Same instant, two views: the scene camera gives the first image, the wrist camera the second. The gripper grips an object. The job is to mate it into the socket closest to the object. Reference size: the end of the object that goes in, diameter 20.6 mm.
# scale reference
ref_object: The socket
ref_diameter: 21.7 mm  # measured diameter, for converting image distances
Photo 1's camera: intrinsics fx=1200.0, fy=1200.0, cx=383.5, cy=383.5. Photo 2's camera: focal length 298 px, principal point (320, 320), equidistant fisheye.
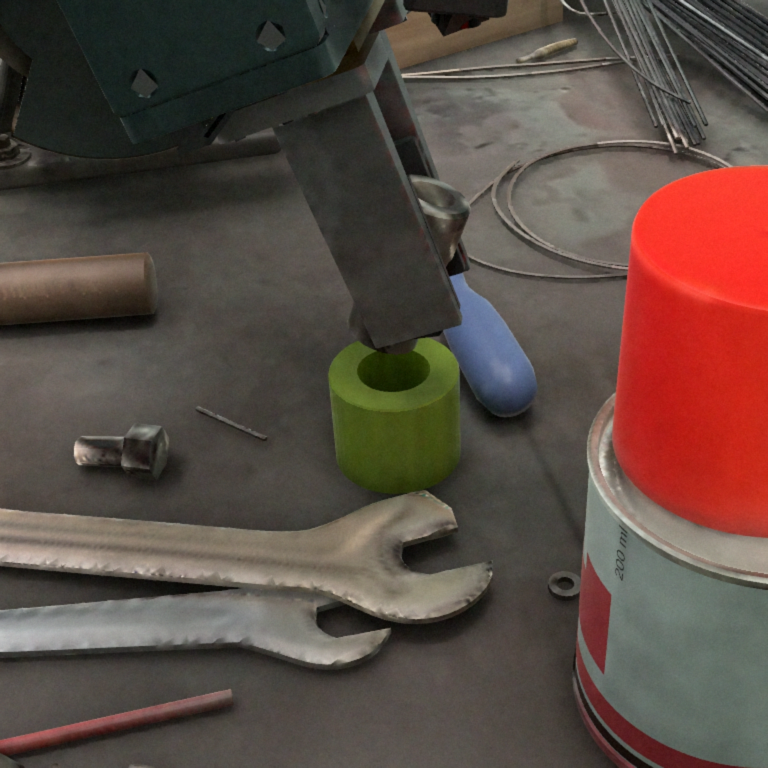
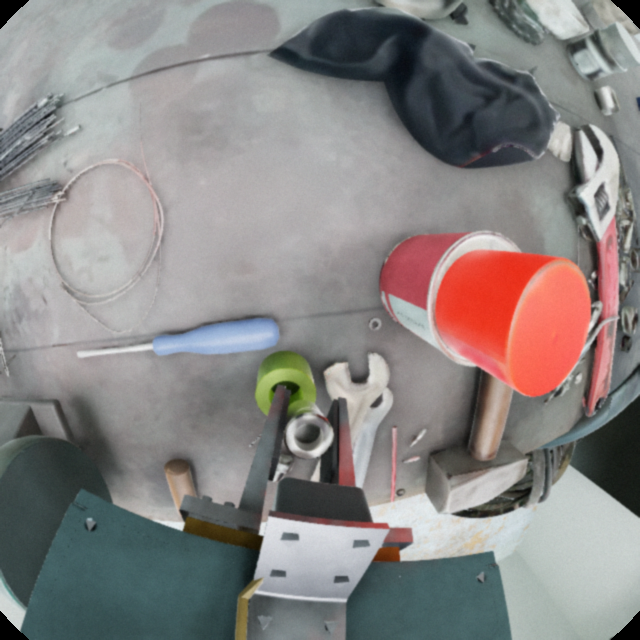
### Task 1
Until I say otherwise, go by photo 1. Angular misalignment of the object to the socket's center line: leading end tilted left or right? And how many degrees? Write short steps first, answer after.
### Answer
Leading end at (381, 332)
30 mm back along its center line: (416, 240)
If it were straight, that would be at (376, 238)
The difference has a component of 40.0 px right
At about 3.79 px/mm, that's 40.0 / 3.79 = 10.6 mm
Its tail end leans asin(10.6 / 30) = 21° that way, so its leading end points left
So: 21° left
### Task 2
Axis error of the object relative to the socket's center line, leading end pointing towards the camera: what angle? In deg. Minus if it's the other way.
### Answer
2
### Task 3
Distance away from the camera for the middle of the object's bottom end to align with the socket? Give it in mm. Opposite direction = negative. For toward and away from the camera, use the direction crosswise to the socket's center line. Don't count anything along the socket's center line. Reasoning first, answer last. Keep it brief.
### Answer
Photo 1: leading end at (381, 332), socket at (393, 369)
Photo 2: leading end at (302, 416), socket at (285, 396)
Let g be the gap along the axis, d the offset away from photo 1's camera, and s the offset to the right in photo 1
s ≈ -2.7 mm
In photo 1 it looks 10.5 mm out along the axis: 0.8 g + 0.59 d = 10.5
In photo 2 it looks 8.9 mm across the axis (right is positive): -1.0 d + 0.09 s = 8.9
Solving: g = 19.9 mm, d = -9.1 mm
So: 9.1
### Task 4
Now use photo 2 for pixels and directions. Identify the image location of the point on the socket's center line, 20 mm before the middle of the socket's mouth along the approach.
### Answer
(286, 412)
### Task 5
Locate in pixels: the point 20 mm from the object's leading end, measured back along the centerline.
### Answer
(305, 424)
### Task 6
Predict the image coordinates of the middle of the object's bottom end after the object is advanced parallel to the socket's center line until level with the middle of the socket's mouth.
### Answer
(300, 400)
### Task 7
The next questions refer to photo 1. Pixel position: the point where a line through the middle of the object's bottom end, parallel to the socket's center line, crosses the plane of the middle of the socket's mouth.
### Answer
(385, 389)
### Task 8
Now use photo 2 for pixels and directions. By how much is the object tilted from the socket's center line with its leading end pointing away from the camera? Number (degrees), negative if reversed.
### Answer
21
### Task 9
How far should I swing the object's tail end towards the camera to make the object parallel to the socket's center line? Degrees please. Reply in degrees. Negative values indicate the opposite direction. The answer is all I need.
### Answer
-21
